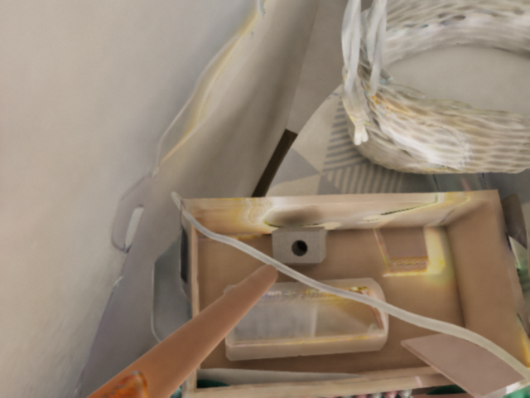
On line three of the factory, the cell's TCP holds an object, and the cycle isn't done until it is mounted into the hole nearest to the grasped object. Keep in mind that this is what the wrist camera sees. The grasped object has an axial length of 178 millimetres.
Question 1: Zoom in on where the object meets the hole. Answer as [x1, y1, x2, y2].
[220, 210, 330, 320]
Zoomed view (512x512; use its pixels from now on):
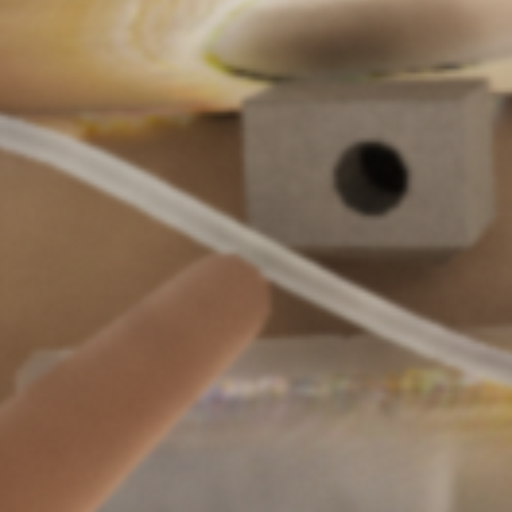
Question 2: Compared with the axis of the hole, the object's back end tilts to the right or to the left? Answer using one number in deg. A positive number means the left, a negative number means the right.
-6
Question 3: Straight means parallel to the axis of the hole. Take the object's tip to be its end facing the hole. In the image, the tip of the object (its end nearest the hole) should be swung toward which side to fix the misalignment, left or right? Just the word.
right
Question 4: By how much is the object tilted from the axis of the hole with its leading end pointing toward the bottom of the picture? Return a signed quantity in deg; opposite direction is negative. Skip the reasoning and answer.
+4
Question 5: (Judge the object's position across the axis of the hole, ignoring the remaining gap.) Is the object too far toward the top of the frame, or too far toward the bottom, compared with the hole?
Too far toward the top
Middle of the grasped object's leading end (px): (223, 299)
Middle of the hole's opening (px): (370, 178)
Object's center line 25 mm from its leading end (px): (172, 345)
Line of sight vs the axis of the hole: 15°
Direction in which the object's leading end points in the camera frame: [0.18, 0.00, 0.98]
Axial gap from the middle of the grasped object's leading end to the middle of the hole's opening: 90.1 mm
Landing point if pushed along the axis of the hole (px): (401, 158)
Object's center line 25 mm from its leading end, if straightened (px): (144, 362)
